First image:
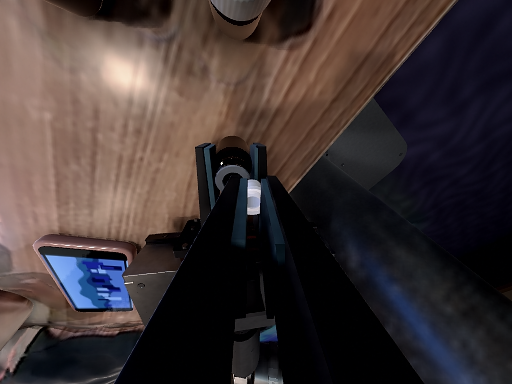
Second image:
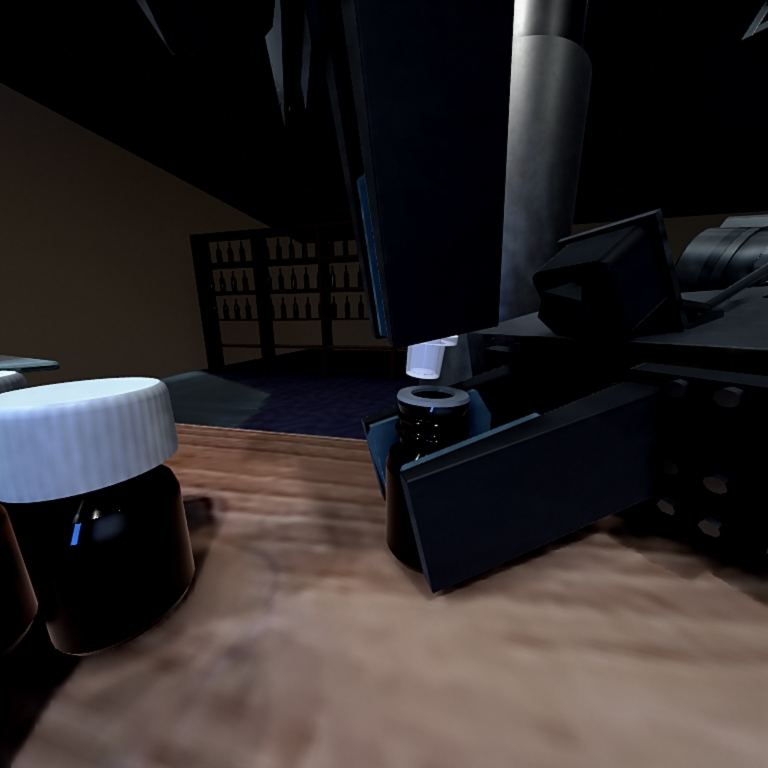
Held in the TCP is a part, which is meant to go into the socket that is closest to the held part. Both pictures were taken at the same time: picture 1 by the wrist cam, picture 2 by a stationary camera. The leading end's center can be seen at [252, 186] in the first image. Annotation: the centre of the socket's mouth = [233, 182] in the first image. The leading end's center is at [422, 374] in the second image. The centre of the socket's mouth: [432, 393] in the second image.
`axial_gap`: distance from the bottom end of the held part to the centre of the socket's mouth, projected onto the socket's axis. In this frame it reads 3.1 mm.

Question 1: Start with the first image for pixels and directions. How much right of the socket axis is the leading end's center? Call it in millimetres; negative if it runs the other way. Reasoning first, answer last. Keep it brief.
Leading end at [252, 186], socket at [233, 182]
Gap along the axis ≈ 3.1 mm
Pushed straight in, it lands at [251, 183]
Its miss has a component of 17.9 px right
Scale that way ≈ 1.83 px/mm
Offset = 17.9 / 1.83 = 9.8 mm
=> +9.8
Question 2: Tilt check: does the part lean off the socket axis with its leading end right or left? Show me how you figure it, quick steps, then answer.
Leading end at [252, 186]
10 mm back along its center line: [252, 199]
If it were straight, that would be at [254, 198]
The difference has a component of 1.9 px left
At about 2.05 px/mm, that's 1.9 / 2.05 = 0.9 mm
Its tail end leans asin(0.9 / 10) = 5° that way, so its leading end points right
=> right
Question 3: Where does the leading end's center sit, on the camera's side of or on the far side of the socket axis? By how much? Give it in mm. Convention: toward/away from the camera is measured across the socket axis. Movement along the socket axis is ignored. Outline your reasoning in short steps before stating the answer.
The first image: leading end at [252, 186], socket at [233, 182]
The second image: leading end at [422, 374], socket at [432, 393]
Let g be the gap along the axis, d the offset away from the first image's camera, and s the offset to the right in the first image
s ≈ 9.8 mm
In the first image it looks 2.7 mm out along the axis: 0.52 g + 0.85 d - 0.1 s = 2.7
In the second image it looks 5.4 mm out along the axis: 0.97 g + 0.13 d + 0.21 s = 5.4
Solving: g = 3.1 mm, d = 2.4 mm
=> 2.4 mm to the far side
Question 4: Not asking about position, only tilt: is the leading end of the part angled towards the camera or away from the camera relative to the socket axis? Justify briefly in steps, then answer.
If it were straight, the part would be seen about 34° from end-on
It's seen about 38° from end-on
Its tail end leans 38 - 34 = 4° away from the camera, so its leading end points towards the camera
=> towards
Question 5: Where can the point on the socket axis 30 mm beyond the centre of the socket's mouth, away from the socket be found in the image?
[233, 223]
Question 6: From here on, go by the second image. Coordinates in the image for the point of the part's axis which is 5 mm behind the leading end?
[424, 358]
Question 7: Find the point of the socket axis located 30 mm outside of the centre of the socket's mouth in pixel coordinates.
[437, 273]
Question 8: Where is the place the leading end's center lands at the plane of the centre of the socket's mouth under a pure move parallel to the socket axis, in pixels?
[422, 384]
